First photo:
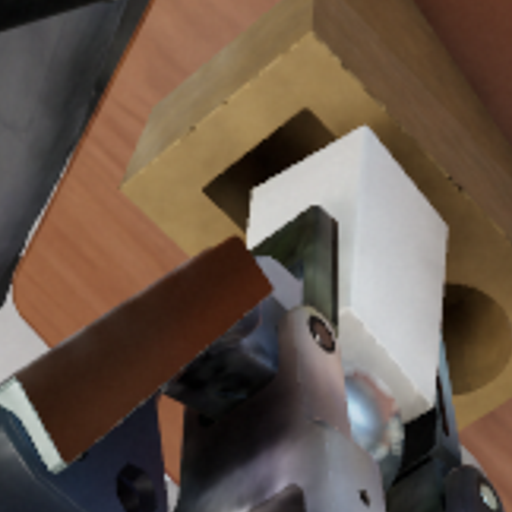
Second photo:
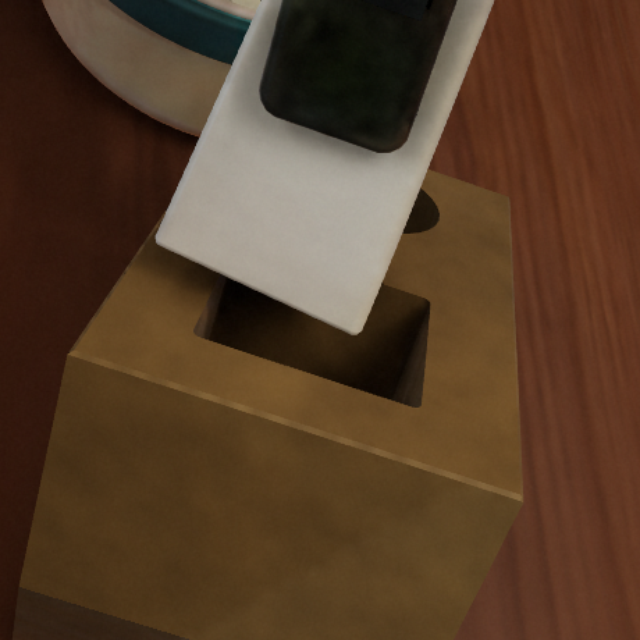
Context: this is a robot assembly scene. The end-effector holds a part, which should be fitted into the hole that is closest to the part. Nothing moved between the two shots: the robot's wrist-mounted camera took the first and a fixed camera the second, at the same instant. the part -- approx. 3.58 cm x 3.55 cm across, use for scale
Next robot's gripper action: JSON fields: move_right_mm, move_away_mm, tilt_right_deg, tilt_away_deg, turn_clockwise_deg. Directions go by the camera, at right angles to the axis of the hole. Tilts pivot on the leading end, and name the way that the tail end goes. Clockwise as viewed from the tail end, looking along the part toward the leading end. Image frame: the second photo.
{"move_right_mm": 9.9, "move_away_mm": -7.6, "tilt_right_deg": -4, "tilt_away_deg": 0, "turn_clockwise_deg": -6}
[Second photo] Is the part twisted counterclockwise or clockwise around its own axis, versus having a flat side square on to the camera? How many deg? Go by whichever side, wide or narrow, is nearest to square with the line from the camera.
Clockwise, 5.3°
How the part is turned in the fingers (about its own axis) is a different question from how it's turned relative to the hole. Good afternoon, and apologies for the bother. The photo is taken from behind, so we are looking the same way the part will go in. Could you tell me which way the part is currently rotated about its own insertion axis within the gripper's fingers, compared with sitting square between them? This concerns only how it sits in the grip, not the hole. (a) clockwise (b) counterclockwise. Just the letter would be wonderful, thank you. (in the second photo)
a
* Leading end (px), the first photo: (349, 207)
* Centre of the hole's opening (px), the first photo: (300, 196)
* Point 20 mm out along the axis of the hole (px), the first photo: (297, 244)
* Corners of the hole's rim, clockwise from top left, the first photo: (200, 189), (306, 105), (402, 204), (295, 282)
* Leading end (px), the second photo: (282, 249)
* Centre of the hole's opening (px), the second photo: (322, 315)
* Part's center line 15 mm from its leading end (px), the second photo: (313, 174)
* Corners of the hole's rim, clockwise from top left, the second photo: (239, 235), (431, 300), (420, 409), (189, 334)
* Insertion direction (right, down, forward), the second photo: [-0.31, 0.82, 0.49]
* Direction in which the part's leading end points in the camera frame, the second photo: [-0.38, 0.79, 0.49]
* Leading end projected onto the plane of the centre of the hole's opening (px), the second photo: (273, 277)
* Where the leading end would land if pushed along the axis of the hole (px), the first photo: (349, 194)
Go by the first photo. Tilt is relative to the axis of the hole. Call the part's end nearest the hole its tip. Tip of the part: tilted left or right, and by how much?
Right by 3.4°
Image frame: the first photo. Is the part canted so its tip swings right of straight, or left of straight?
Right
